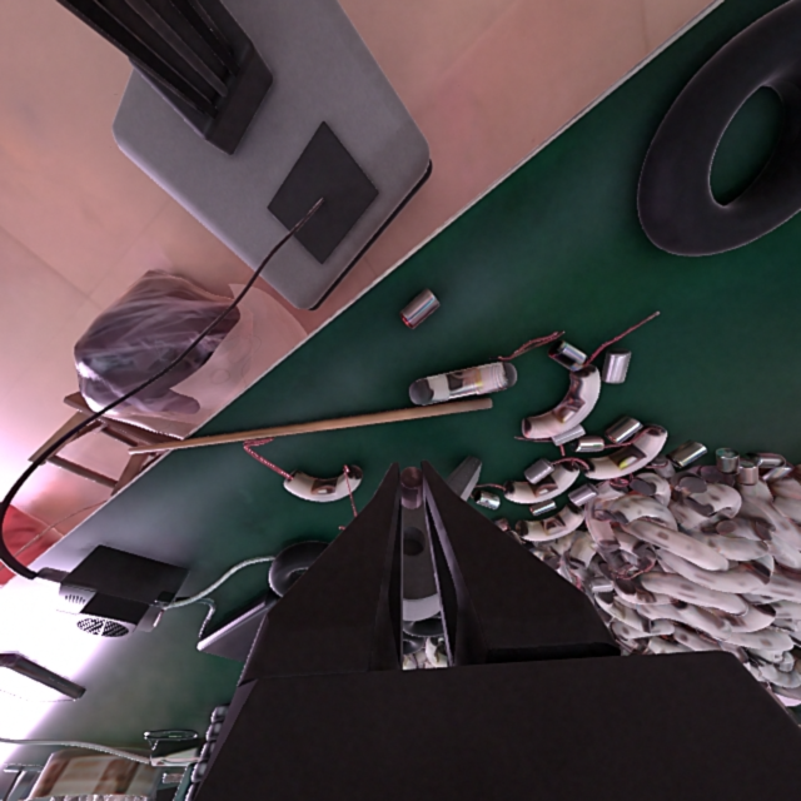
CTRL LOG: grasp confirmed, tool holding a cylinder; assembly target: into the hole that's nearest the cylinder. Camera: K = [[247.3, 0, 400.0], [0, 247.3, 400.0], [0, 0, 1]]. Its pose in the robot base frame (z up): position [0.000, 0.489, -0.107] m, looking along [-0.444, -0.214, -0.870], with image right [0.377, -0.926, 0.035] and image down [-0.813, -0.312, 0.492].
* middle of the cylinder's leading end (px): [411, 498]
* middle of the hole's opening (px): [410, 540]
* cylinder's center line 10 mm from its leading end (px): [411, 487]
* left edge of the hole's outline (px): [395, 539]
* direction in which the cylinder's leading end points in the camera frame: [0.00, 0.77, 0.64]
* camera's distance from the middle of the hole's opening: 14.9 cm
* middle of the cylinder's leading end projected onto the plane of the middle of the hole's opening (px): [410, 531]
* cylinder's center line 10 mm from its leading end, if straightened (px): [411, 483]
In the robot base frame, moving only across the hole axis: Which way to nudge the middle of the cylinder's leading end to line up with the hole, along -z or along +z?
+z
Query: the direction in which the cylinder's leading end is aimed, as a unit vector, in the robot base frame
[-0.91, -0.38, -0.18]
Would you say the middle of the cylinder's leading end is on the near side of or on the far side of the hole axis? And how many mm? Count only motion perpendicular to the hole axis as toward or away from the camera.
5.1 mm to the far side
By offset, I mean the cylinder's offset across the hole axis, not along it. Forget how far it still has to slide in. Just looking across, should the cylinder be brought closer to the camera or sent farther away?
closer
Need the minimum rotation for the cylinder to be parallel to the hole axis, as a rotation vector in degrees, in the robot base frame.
[-4, 9, -1]
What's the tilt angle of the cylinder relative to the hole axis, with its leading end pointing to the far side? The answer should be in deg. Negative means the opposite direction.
10
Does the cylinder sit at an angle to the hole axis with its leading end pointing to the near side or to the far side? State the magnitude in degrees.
10 degrees to the far side
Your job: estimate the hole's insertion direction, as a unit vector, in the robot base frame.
[-0.93, -0.37, 0.00]
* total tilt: 10 degrees
